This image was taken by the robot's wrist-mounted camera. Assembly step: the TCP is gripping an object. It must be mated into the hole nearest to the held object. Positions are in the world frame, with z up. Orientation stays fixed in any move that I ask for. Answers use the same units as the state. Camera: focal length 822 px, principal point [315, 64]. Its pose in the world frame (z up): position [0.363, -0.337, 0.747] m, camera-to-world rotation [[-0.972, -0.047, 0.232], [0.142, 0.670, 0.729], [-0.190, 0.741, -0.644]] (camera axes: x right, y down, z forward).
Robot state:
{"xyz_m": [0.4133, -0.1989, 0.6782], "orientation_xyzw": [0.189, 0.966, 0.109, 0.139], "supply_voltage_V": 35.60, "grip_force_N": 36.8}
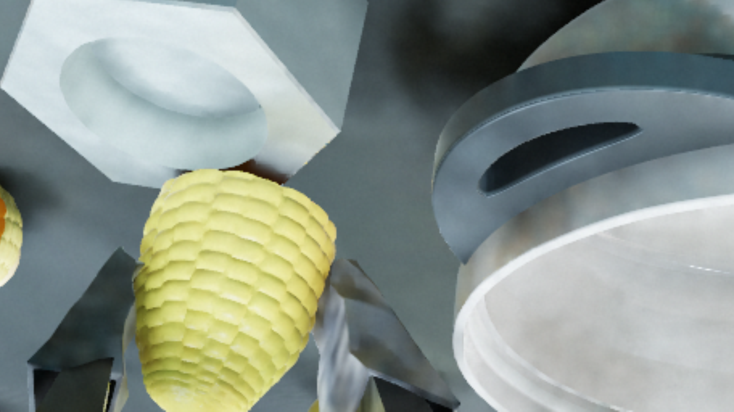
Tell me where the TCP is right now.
[0.4133, -0.1989, 0.6782]
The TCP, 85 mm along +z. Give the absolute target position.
[0.4133, -0.1989, 0.7632]
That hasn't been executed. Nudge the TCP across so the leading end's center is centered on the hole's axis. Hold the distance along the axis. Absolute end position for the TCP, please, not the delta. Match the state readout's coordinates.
[0.4241, -0.2279, 0.6782]
